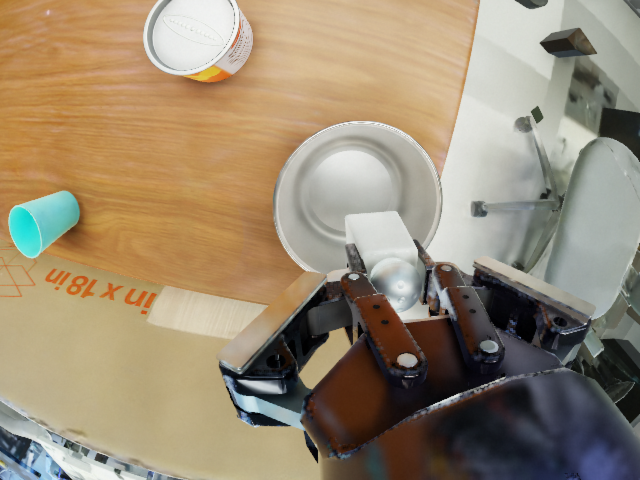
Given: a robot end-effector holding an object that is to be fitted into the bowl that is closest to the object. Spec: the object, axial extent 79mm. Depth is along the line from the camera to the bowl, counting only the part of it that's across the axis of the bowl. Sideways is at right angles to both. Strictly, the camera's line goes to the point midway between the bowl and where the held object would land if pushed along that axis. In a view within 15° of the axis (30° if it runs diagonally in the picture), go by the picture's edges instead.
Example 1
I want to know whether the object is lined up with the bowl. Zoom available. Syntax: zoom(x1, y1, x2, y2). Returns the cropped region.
zoom(190, 140, 490, 440)
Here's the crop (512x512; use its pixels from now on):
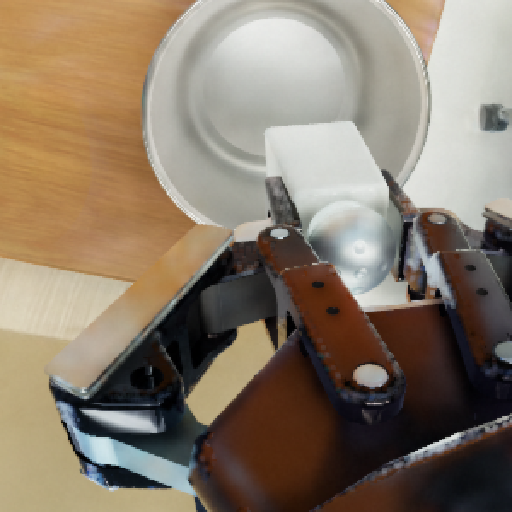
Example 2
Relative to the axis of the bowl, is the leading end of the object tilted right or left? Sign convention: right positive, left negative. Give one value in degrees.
1
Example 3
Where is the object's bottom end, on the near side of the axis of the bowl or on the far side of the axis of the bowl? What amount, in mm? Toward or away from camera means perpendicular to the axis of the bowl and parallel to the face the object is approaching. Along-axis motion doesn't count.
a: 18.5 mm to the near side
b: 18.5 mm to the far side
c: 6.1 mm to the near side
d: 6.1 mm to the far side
b
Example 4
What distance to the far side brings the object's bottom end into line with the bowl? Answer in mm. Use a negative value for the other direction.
-18.5
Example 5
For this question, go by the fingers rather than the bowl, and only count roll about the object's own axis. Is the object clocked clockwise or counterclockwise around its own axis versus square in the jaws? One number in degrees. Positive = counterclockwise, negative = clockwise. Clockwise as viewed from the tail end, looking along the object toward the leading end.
1
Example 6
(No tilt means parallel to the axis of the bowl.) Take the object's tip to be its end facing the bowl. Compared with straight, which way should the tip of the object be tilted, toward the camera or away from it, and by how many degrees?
Toward the camera, 2°
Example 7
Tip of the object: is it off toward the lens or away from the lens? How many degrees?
Away from the lens, 2°
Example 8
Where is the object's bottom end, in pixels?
[310, 166]
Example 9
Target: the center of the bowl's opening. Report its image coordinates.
[292, 119]
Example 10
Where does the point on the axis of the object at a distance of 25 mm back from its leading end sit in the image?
[322, 191]
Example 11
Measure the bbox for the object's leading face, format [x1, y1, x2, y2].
[263, 119, 353, 211]
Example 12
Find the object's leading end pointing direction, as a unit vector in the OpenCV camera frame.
[-0.01, -0.36, 0.93]
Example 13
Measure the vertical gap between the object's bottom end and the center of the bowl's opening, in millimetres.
6.7
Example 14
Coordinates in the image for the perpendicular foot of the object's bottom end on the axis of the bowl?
[295, 124]
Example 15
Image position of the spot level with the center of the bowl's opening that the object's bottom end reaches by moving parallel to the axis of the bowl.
[307, 160]
